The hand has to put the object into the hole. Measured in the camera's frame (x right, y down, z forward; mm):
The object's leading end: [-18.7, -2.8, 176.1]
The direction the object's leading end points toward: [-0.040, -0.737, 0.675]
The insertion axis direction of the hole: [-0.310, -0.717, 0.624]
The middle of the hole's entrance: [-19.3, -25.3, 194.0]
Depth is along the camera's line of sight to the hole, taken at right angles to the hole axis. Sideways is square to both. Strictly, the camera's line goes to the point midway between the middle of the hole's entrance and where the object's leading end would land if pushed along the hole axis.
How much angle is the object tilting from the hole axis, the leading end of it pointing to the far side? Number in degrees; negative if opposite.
+4

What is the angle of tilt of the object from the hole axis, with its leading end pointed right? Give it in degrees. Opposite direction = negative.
+15

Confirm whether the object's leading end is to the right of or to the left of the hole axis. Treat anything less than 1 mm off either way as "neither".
Left
